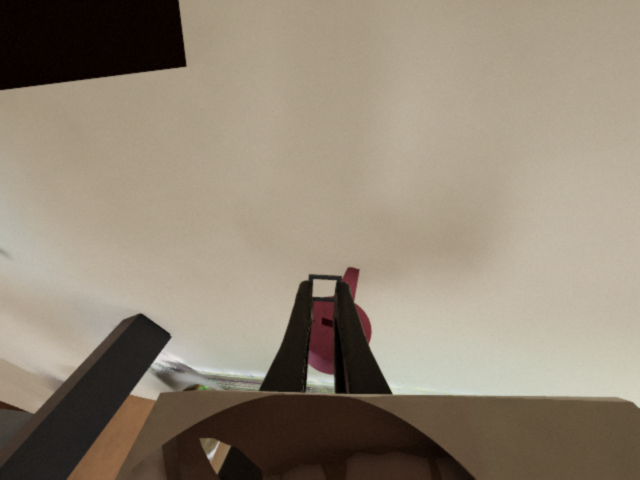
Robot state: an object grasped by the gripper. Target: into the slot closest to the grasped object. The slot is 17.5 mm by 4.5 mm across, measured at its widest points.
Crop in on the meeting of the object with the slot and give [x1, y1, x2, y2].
[220, 250, 390, 420]
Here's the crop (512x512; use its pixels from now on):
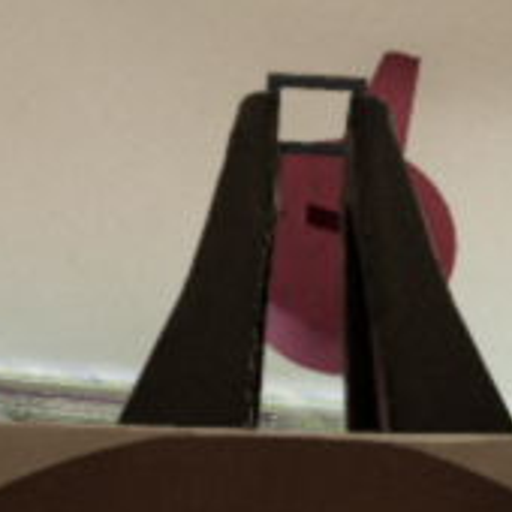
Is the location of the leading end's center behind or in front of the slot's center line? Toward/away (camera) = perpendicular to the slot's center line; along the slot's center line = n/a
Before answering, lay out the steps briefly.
Leading end at (309, 152), slot at (346, 225)
Gap along the axis ≈ 35.0 mm
Pushed straight in, it lands at (297, 272)
Its miss has a component of 53.5 px toward the viewer
Scale that way ≈ 4.77 px/mm
Offset = 53.5 / 4.77 = 11.2 mm
So: In front
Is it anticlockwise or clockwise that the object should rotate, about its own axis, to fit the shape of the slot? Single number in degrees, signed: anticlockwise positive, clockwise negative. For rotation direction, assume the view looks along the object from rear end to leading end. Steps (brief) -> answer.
Across its leading end, its midline runs from (264, 150) to (354, 154)
Matched to the slot, that would run from (267, 139) to (353, 165)
So it's rolled about 17° anticlockwise
So: -17
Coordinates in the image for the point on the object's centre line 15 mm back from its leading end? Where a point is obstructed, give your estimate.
(315, 95)
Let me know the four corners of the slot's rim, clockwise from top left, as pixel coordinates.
(307, 202), (393, 229), (388, 249), (299, 221)
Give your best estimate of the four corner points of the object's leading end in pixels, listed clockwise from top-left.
(265, 147), (354, 151), (354, 157), (264, 152)
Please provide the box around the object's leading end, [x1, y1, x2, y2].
[264, 147, 354, 157]
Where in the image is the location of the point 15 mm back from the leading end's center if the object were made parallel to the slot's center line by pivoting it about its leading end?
(316, 87)
